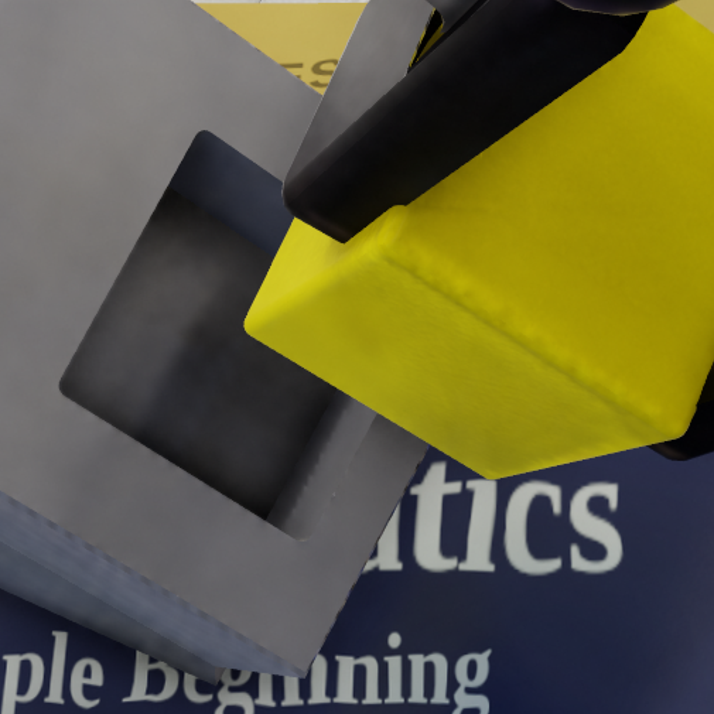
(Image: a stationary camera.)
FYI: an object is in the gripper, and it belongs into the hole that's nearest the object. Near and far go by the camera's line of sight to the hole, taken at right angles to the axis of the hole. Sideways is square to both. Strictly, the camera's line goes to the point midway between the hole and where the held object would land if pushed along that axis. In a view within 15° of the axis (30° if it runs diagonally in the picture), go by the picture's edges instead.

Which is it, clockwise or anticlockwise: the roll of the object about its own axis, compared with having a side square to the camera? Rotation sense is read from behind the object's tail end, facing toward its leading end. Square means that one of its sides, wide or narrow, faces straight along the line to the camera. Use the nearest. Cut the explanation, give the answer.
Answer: Anticlockwise
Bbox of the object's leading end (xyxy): [236, 56, 613, 485]
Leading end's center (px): (431, 274)
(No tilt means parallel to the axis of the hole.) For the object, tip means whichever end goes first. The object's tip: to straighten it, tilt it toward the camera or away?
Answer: Away, by 2°.
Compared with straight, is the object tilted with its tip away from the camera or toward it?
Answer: It's tilted with its tip toward the camera.
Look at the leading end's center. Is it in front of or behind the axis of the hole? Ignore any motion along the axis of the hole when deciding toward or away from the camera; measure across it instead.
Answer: Behind
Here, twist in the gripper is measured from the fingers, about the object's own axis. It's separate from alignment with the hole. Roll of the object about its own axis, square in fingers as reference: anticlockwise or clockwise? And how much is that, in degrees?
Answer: Clockwise, 1°
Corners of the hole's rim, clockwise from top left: (201, 125), (442, 293), (305, 545), (54, 389)
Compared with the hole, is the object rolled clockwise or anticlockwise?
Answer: Anticlockwise
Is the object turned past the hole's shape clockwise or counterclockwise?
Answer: counterclockwise
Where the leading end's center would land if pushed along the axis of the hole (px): (376, 301)
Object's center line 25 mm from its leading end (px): (580, 195)
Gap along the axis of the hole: 13 mm
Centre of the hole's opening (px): (254, 339)
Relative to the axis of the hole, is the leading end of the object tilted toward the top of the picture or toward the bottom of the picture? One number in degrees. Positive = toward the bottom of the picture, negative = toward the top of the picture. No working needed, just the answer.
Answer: 1
